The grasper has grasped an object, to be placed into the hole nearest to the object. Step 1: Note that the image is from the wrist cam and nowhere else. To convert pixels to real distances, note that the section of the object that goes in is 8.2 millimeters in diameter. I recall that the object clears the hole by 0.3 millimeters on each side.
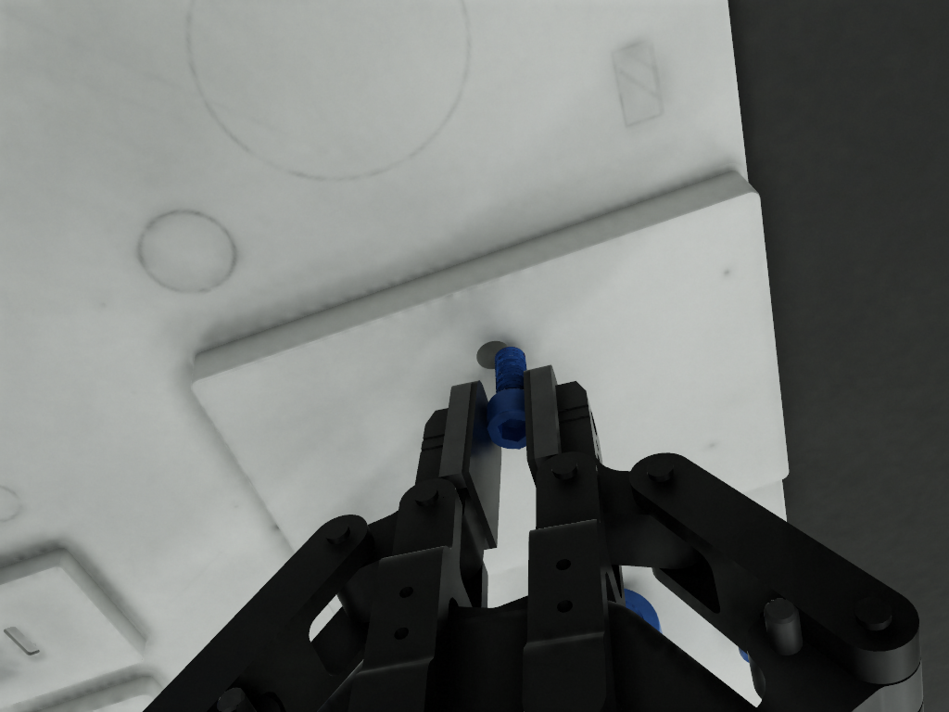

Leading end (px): x=509, y=357
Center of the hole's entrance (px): x=493, y=355
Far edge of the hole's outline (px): x=497, y=368
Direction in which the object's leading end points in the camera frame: [-0.01, -0.61, 0.80]
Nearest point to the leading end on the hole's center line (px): x=495, y=360
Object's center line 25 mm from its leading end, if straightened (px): x=530, y=417
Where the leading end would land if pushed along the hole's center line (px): x=508, y=353
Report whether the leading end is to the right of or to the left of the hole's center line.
Right
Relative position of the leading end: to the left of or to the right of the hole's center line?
Right
